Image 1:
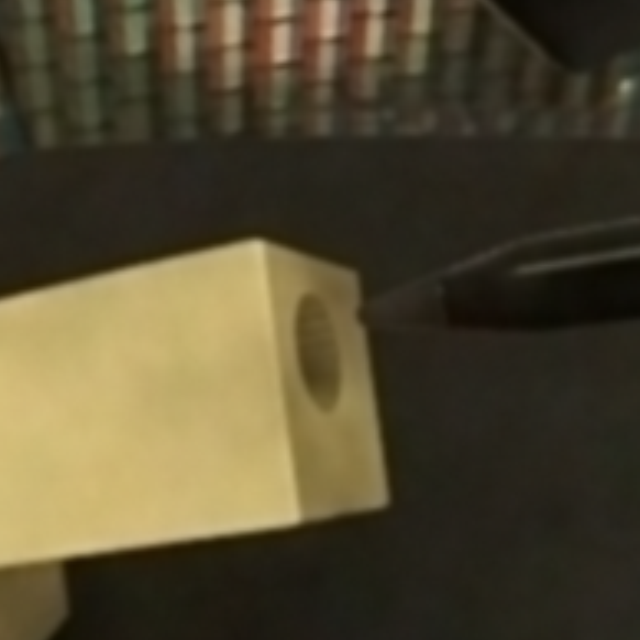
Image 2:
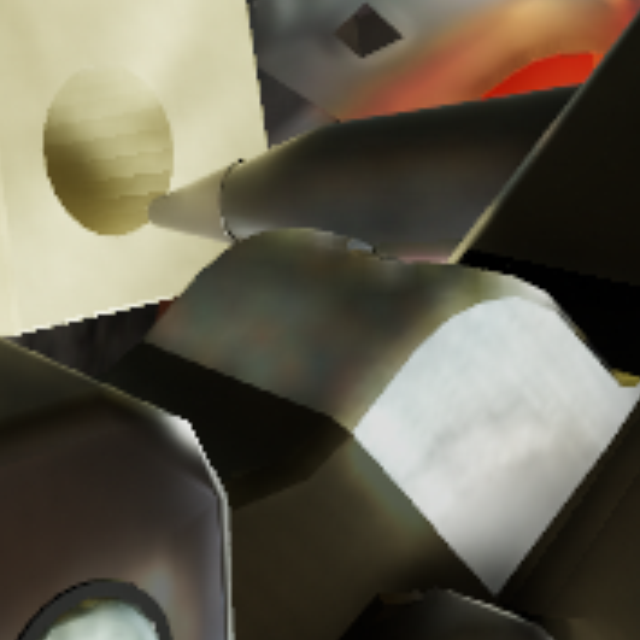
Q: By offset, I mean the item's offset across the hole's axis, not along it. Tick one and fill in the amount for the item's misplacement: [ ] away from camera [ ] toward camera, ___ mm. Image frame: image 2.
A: Toward camera, 2 mm

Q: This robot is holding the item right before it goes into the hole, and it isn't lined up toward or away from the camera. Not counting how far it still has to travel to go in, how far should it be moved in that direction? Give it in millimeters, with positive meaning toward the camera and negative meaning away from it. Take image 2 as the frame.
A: -2 mm

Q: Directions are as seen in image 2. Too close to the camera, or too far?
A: Too close.

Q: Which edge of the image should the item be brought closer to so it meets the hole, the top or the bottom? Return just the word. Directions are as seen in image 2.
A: top

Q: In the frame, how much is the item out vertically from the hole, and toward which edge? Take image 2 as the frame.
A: 5 mm, toward the bottom edge

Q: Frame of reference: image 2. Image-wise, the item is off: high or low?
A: Low
